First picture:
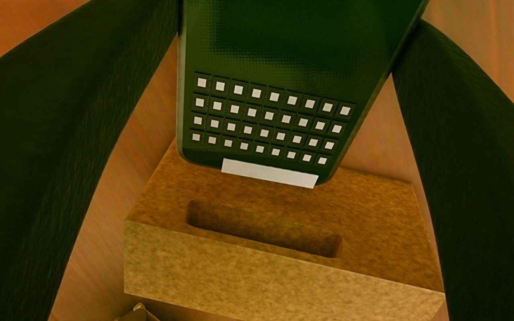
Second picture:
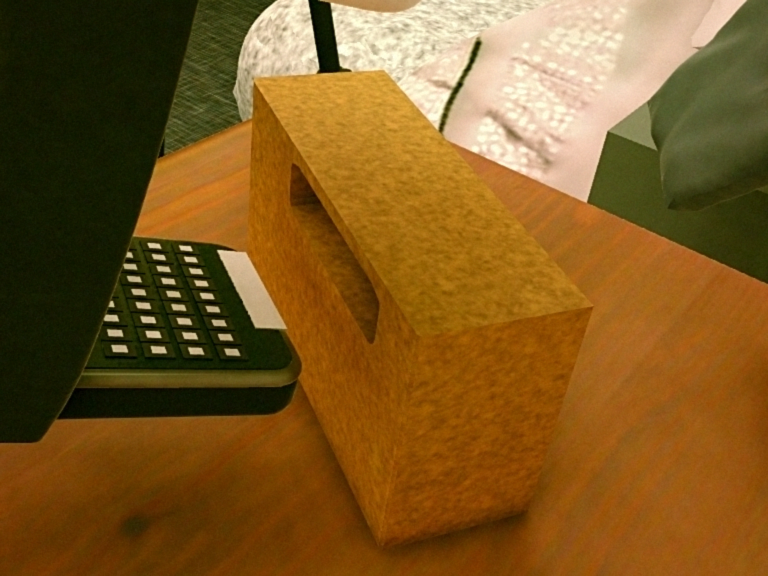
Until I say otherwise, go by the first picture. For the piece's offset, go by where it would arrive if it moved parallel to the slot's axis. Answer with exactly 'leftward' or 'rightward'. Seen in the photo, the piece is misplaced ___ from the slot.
leftward

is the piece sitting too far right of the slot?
no

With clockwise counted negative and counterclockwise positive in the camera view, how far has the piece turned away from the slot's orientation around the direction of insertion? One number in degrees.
+5°

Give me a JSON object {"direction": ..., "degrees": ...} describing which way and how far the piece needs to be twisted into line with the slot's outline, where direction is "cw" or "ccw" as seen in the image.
{"direction": "cw", "degrees": 5}

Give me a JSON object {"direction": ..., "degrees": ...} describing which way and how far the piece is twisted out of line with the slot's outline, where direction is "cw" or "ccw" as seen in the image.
{"direction": "ccw", "degrees": 5}

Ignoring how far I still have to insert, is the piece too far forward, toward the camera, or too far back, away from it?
It's too far back.

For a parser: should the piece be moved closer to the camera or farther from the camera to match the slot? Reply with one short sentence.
It should be moved closer to the camera.

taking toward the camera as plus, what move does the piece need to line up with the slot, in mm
+12 mm

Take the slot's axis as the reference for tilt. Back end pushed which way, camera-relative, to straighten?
Away from the camera.

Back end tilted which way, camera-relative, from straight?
Toward the camera.
